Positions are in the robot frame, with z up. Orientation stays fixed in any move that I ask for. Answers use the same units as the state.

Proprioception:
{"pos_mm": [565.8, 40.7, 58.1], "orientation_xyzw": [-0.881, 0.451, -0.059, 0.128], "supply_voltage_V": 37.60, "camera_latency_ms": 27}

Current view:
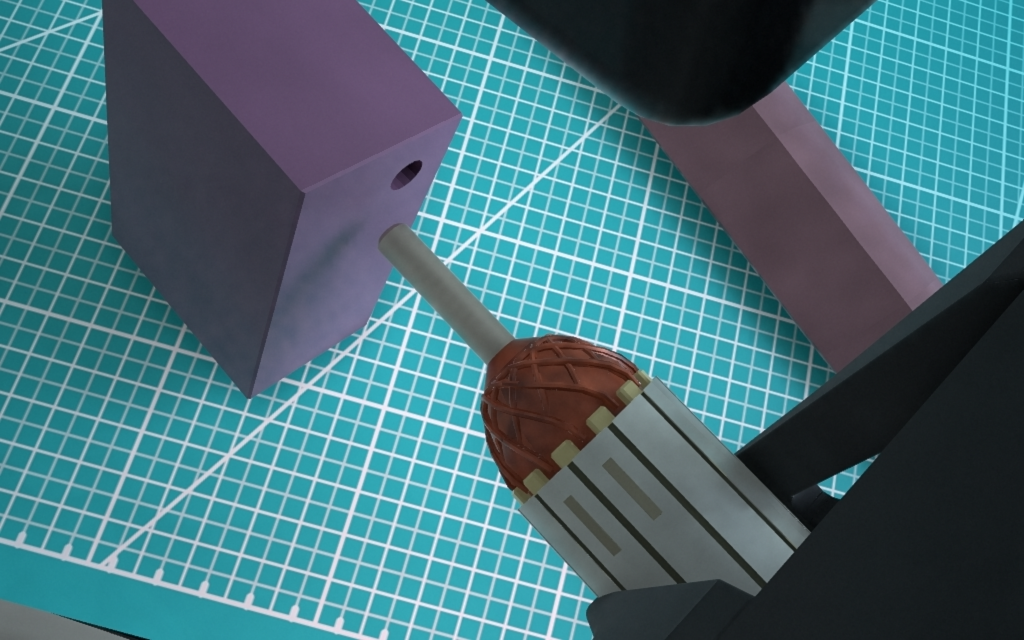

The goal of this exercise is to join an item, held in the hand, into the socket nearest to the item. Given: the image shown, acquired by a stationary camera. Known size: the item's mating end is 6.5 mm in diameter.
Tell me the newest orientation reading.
[-0.881, 0.451, -0.059, 0.128]
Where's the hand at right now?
[565.8, 40.7, 58.1]
